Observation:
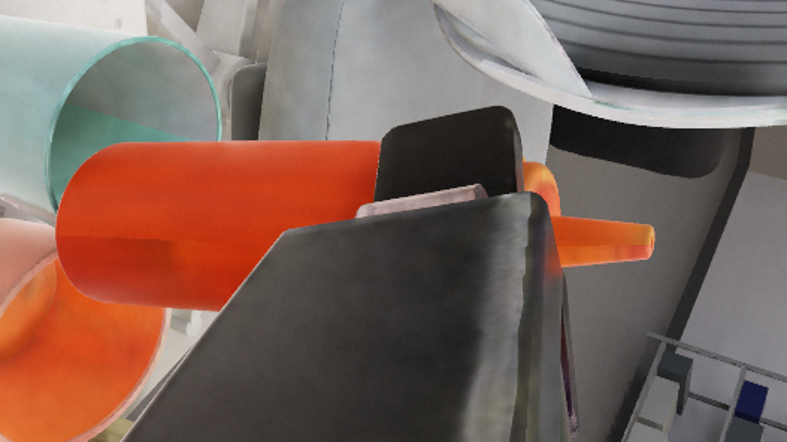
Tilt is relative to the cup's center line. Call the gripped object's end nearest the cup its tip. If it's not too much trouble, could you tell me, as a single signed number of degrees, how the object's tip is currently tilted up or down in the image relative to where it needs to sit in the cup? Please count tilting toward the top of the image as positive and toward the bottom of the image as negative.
-9°
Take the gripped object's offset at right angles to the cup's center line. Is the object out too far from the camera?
No
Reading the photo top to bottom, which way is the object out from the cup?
Toward the bottom
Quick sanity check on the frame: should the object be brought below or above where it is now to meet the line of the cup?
Above
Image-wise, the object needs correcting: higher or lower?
Higher
